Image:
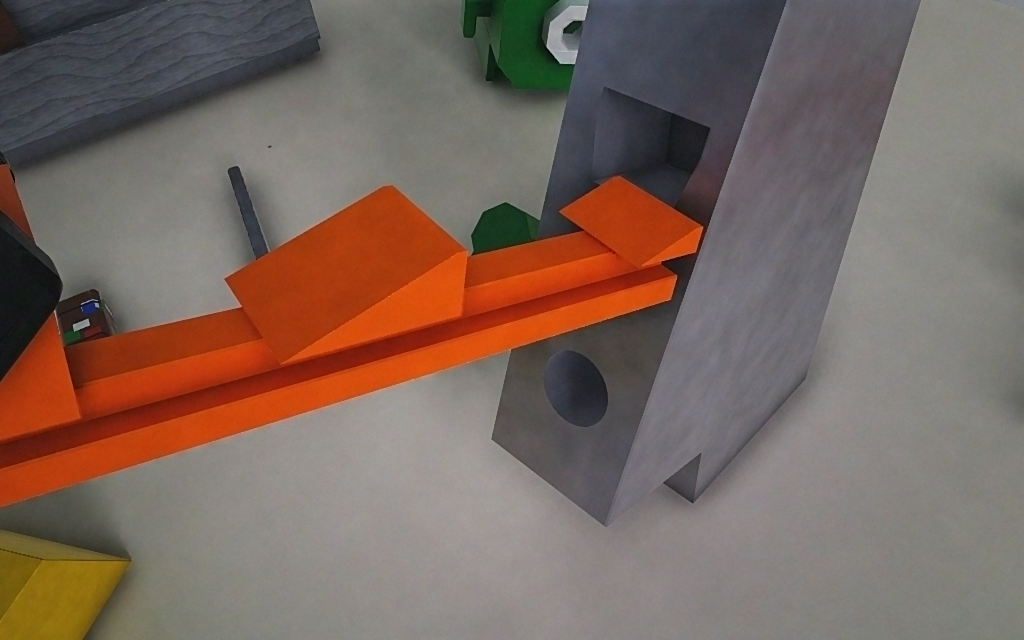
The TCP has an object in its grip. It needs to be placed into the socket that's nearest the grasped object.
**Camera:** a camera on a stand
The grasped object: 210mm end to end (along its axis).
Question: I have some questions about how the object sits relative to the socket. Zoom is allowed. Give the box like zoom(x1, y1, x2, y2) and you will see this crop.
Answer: zoom(270, 0, 880, 610)
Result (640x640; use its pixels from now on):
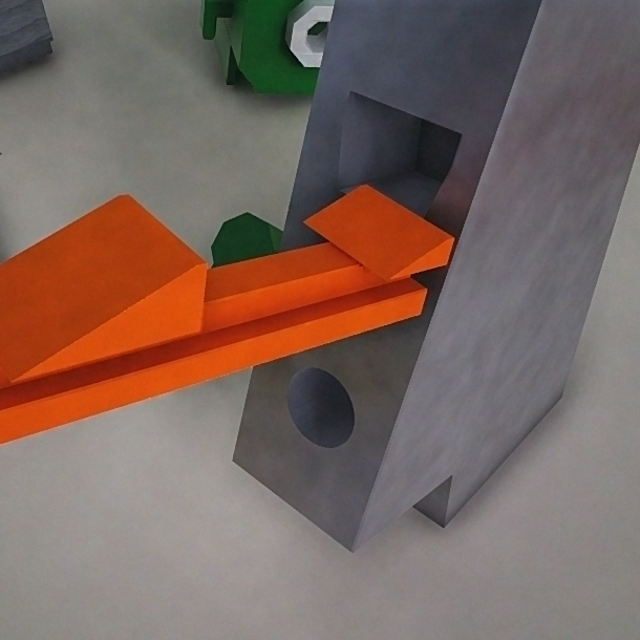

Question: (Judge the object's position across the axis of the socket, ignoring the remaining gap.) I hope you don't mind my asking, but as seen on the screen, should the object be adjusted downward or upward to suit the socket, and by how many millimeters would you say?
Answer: Upward, 14.5 mm

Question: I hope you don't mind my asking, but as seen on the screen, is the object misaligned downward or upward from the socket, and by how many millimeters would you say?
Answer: Downward, 14.5 mm

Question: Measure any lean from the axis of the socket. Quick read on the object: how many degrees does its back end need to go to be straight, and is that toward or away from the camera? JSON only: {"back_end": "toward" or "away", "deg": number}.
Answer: {"back_end": "toward", "deg": 13}

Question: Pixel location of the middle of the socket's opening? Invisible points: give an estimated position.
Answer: (389, 161)

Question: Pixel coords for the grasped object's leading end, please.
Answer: (398, 251)

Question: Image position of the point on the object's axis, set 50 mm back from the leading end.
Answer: (119, 320)

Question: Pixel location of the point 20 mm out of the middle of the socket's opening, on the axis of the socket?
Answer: (314, 177)

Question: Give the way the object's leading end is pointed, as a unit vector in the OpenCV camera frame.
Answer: [0.82, -0.23, 0.53]

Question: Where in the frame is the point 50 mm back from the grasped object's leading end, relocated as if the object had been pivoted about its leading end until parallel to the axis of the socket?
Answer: (170, 334)

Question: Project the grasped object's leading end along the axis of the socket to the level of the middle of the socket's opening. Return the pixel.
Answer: (411, 246)
